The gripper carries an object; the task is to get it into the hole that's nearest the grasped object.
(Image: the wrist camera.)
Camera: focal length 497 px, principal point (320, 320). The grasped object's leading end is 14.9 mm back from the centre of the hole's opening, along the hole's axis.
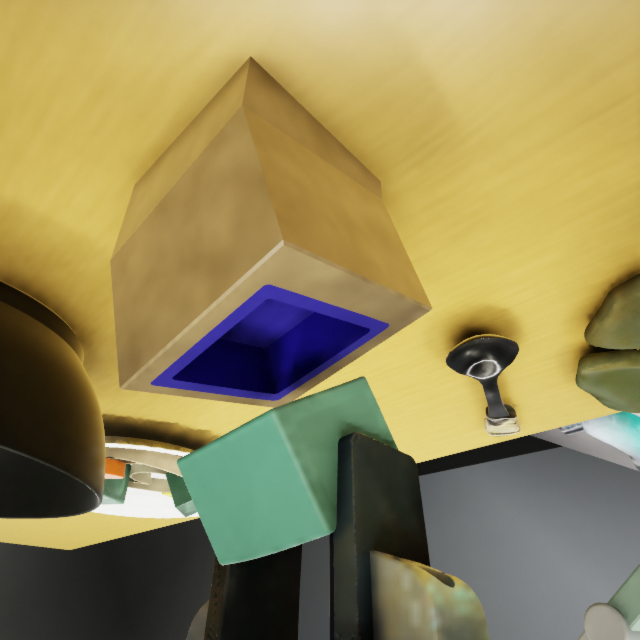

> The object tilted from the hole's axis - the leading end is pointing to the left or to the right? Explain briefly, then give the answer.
Leading end at (270, 414)
20 mm back along its center line: (306, 494)
If it were straight, that would be at (291, 499)
The difference has a component of 16.3 px to the right
At about 4.55 px/mm, that's 16.3 / 4.55 = 3.6 mm
Its tail end leans asin(3.6 / 20) = 10° that way, so its leading end points to the left
Final answer: Left
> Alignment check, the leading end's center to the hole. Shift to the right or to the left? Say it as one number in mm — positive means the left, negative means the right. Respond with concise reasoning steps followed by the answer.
Leading end at (270, 414), hole at (274, 353)
Gap along the axis ≈ 14.9 mm
Pushed straight in, it lands at (257, 359)
Its miss has a component of 17.2 px to the left
Scale that way ≈ 4.03 px/mm
Offset = 17.2 / 4.03 = 4.3 mm
Final answer: -4.3
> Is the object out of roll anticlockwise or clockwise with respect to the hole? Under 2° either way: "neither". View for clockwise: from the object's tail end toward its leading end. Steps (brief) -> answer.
Across its leading end, its midline runs from (226, 437) to (323, 386)
Matched to the hole, that would run from (223, 438) to (326, 385)
So it's rolled about 3° anticlockwise
Final answer: Anticlockwise
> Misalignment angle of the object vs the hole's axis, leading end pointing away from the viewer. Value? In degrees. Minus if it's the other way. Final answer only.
-19
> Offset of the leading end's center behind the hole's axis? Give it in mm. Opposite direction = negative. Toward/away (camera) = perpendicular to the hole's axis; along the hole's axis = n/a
+0.6
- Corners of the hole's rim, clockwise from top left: (170, 379), (270, 295), (372, 330), (276, 395)
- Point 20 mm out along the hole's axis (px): (293, 428)
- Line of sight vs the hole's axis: 63°
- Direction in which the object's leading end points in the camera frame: [-0.43, -0.89, 0.17]
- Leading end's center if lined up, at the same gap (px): (288, 408)
